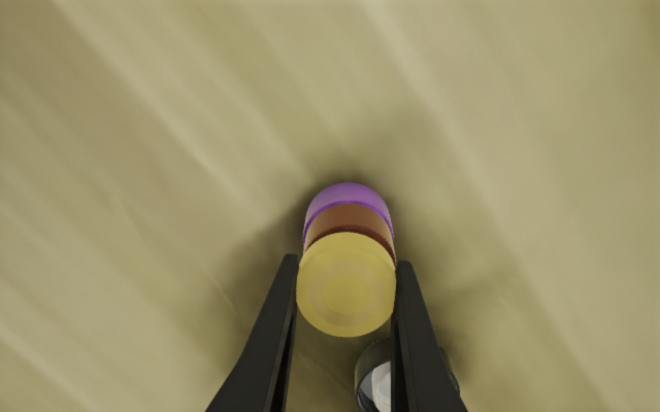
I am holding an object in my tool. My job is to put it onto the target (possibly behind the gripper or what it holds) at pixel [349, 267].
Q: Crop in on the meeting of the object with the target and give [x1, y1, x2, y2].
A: [270, 180, 470, 380]
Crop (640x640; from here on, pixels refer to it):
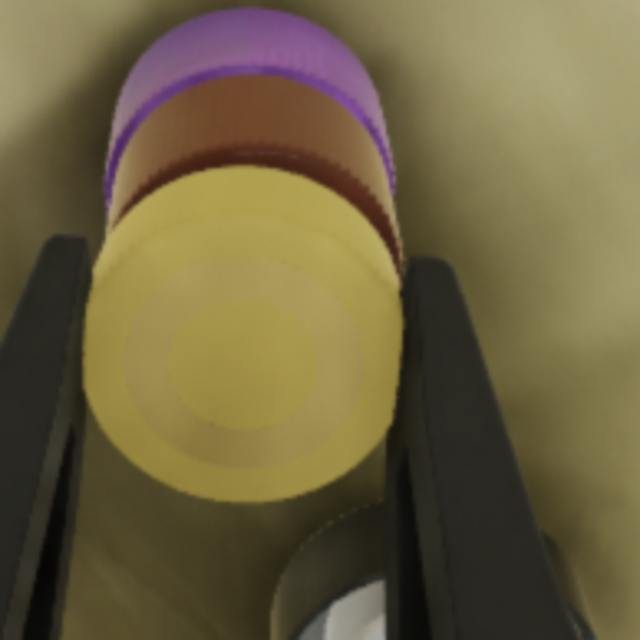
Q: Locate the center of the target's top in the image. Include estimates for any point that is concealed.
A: (252, 281)
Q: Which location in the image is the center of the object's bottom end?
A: (244, 310)
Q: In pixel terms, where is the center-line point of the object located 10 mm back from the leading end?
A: (243, 363)
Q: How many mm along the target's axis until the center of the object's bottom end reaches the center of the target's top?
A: 4.3 mm
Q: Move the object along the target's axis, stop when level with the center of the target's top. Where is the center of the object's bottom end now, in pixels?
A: (244, 286)
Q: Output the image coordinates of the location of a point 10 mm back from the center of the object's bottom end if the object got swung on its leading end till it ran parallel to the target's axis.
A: (245, 372)
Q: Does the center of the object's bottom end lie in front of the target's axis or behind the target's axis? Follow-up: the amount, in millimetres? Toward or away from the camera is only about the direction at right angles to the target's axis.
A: behind, 0.6 mm
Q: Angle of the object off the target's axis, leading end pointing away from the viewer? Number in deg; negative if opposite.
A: 5
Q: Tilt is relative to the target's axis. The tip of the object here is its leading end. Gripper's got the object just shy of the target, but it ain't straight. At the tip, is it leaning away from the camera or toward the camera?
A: Away
